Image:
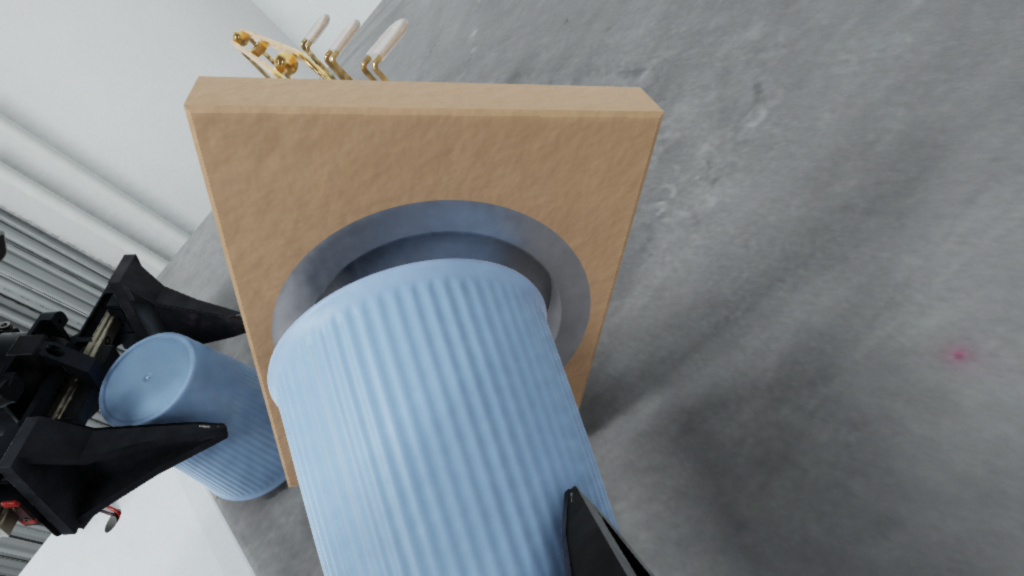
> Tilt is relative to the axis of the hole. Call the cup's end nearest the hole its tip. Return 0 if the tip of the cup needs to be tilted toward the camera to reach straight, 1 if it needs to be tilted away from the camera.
1

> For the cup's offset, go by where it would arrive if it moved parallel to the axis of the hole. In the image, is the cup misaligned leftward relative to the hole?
Yes

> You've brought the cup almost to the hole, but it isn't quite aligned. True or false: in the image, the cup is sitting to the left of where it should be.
True

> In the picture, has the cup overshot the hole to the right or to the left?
It has overshot to the left.

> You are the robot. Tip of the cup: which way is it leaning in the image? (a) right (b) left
b

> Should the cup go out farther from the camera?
Yes

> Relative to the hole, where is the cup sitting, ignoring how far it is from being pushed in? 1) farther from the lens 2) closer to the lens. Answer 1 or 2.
2
